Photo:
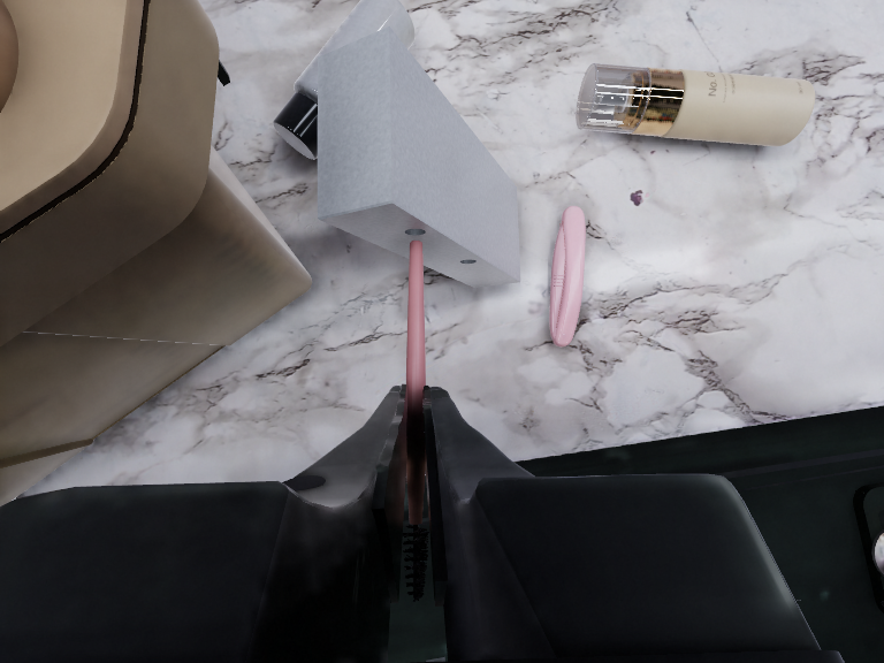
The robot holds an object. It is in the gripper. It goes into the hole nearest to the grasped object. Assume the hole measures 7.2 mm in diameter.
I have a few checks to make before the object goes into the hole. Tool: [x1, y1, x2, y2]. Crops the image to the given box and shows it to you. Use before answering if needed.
[360, 210, 490, 340]
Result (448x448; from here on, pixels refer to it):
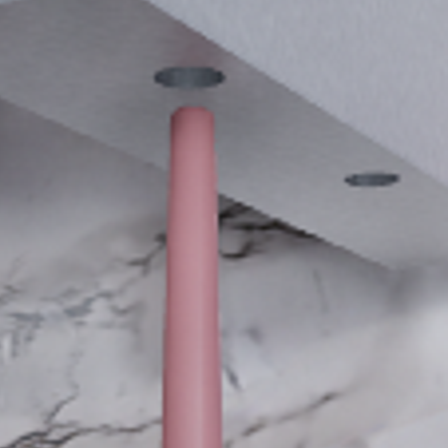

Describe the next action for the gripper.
Swing the object's back end 5° farther from the camera, pivoting on its leading end. Move the object 6.3 mm closer to the camera. Then guide it straight in.

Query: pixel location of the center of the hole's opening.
(189, 77)

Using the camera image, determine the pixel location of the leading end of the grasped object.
(192, 111)

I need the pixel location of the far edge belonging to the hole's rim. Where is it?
(189, 89)

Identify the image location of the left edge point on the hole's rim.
(152, 78)

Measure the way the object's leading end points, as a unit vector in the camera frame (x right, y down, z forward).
[-0.01, -0.98, 0.18]

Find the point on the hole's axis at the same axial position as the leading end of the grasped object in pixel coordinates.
(189, 92)

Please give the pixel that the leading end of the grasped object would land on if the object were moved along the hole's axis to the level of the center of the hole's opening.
(192, 97)
